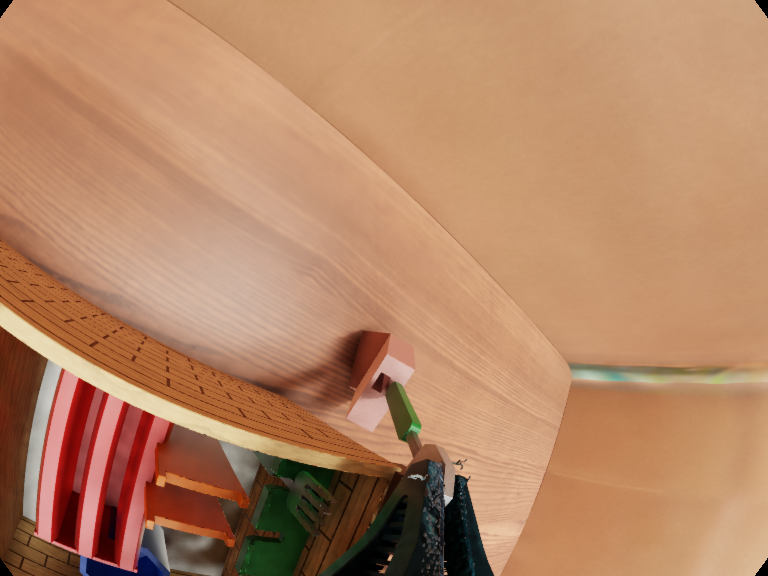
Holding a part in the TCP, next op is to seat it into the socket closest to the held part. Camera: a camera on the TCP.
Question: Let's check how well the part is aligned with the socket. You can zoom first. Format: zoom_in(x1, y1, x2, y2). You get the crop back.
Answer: zoom_in(340, 320, 440, 420)
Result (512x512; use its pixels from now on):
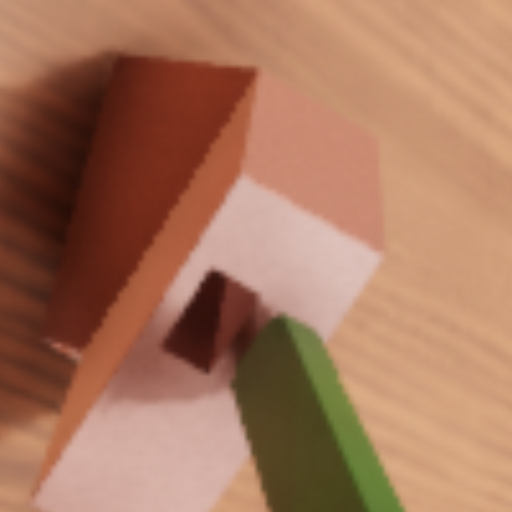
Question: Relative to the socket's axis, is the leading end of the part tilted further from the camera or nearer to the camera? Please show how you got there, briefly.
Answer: Leading end at [271, 352]
30 mm back along its center line: [309, 449]
If it were straight, that would be at [260, 462]
The difference has a component of 16.9 px nearer to the camera
At about 7.86 px/mm, that's 16.9 / 7.86 = 2.2 mm
Its tail end leans asin(2.2 / 30) = 4° that way, so its leading end points further from the camera
Answer: Further
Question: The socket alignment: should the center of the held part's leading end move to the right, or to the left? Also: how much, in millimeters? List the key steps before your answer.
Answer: Leading end at [271, 352], socket at [209, 321]
Gap along the axis ≈ 2.5 mm
Pushed straight in, it lands at [272, 345]
Its miss has a component of 65.2 px to the right
Scale that way ≈ 7.8 px/mm
Offset = 65.2 / 7.8 = 8.4 mm
Answer: Left, 8.4 mm
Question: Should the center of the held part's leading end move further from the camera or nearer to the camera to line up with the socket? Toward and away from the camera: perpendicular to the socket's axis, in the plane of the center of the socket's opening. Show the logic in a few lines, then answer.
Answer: Leading end at [271, 352], socket at [209, 321]
Gap along the axis ≈ 2.5 mm
Pushed straight in, it lands at [272, 345]
Its miss has a component of 14.8 px further from the camera
Scale that way ≈ 7.03 px/mm
Offset = 14.8 / 7.03 = 2.1 mm
Answer: Nearer
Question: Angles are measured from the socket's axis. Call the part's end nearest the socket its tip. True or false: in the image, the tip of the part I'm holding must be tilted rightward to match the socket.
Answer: True
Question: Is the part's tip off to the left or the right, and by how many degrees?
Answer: The left, 10°
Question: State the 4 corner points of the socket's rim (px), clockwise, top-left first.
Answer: [211, 266], [261, 294], [208, 374], [159, 347]
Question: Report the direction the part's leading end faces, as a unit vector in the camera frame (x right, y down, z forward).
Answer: [-0.11, -0.06, 0.99]
